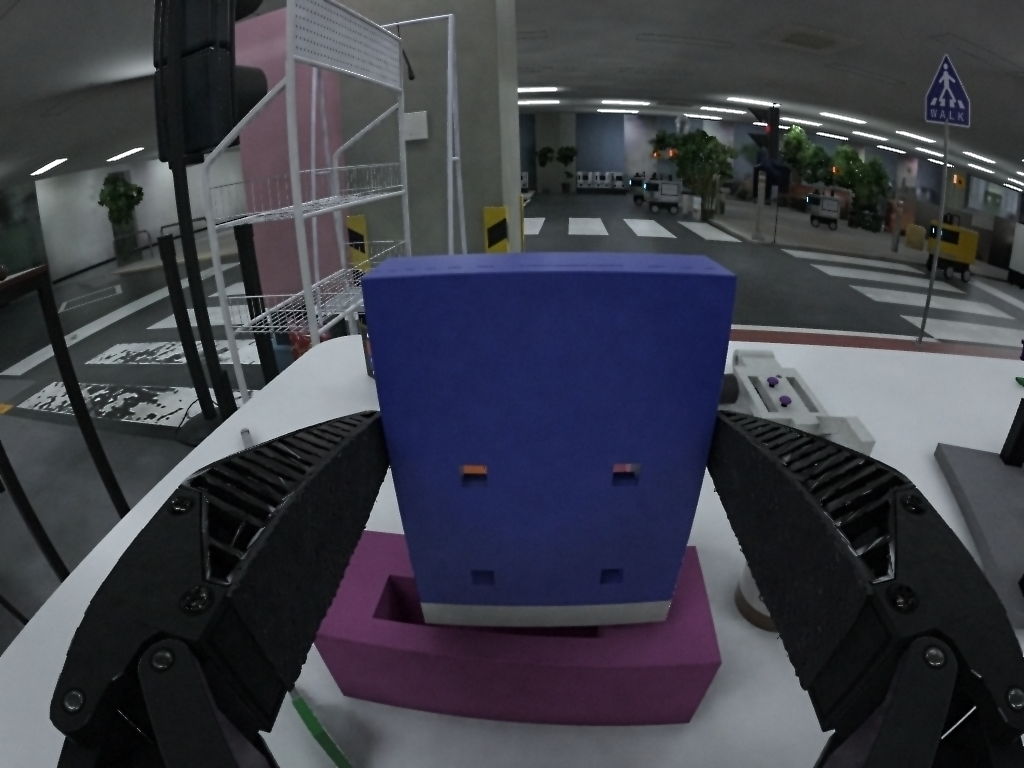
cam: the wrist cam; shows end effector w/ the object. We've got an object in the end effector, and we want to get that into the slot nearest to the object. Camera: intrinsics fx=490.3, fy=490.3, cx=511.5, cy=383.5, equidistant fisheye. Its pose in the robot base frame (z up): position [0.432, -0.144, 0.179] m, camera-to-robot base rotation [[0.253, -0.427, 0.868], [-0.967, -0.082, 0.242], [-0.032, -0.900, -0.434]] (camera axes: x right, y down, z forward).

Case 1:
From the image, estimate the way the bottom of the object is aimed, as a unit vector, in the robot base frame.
[0.01, 0.01, -1.00]
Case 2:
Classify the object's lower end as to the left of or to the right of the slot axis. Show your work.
Bottom at (545, 602), slot at (488, 607)
Gap along the axis ≈ 4.2 mm
Pushed straight in, it lands at (545, 610)
Its miss has a component of 56.4 px right
Scale that way ≈ 3.02 px/mm
Offset = 56.4 / 3.02 = 18.7 mm
Answer: Right
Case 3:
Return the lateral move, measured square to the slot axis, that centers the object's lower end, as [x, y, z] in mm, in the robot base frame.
[-3.2, 18.6, 0.0]
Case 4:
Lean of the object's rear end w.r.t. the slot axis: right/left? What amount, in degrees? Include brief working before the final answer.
Bottom at (545, 602)
50 mm back along its center line: (548, 484)
If it were straight, that would be at (547, 483)
The difference has a component of 0.8 px right
At about 3.81 px/mm, that's 0.8 / 3.81 = 0.2 mm
Its rear end leans asin(0.2 / 50) = 0° that way
Answer: 0°
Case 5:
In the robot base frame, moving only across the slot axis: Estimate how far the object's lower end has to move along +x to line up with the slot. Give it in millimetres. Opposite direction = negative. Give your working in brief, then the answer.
Move right ≈ -18.7 mm, along [0.28, -0.96, 0.00]
Move to the far side ≈ 2.1 mm, along [0.96, 0.28, 0.00]
x: -18.7 × 0.28 + 2.1 × 0.96 = -3.2 mm
Answer: -3.2
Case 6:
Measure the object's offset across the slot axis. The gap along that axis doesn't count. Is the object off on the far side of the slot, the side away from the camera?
No
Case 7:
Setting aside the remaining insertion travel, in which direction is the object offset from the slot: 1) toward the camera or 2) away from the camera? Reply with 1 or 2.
1
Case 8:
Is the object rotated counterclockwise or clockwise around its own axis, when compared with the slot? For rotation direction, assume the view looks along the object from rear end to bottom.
Counterclockwise
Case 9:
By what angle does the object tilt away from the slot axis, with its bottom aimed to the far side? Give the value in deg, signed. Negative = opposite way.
0
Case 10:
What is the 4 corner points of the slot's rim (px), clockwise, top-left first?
(389, 574), (603, 590), (604, 638), (371, 617)
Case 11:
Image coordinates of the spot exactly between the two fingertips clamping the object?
(547, 398)
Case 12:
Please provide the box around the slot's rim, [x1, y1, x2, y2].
[371, 574, 604, 638]
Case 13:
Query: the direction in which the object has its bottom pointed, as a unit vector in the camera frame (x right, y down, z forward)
[0.03, 0.90, 0.44]
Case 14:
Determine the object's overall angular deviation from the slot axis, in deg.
0°
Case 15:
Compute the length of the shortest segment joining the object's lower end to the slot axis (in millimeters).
18.8 mm
